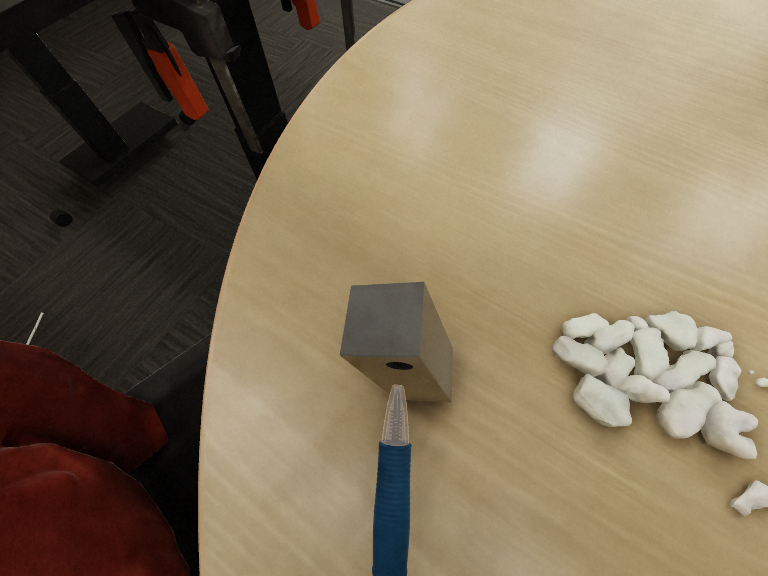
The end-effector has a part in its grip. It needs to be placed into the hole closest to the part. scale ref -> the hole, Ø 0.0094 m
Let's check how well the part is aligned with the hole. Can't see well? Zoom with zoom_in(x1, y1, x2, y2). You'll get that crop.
zoom_in(330, 330, 470, 470)
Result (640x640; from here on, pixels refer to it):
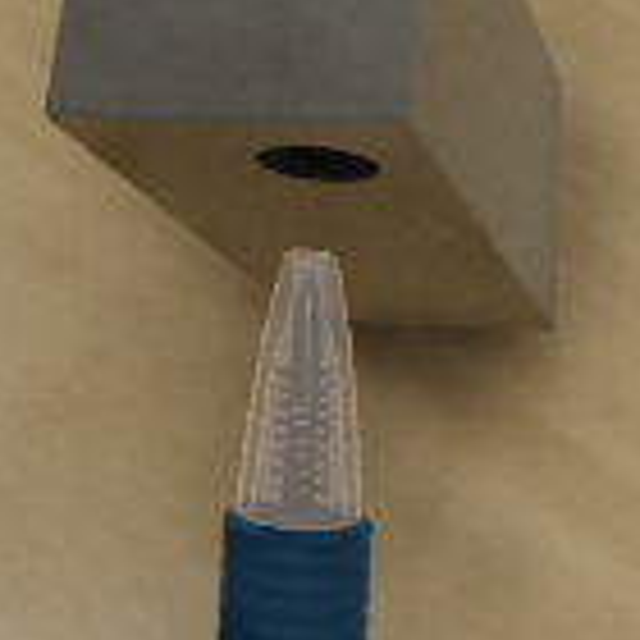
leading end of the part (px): [310, 252]
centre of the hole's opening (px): [317, 164]
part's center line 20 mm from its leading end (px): [300, 539]
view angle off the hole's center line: 75°
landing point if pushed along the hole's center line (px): [318, 165]

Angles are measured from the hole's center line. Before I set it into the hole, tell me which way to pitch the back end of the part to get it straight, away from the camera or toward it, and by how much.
Toward the camera by 19°

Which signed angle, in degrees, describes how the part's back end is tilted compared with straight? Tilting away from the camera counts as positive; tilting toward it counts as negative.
+19°

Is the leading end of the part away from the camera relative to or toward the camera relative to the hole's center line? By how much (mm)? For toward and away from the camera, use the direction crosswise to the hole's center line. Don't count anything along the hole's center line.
0 mm
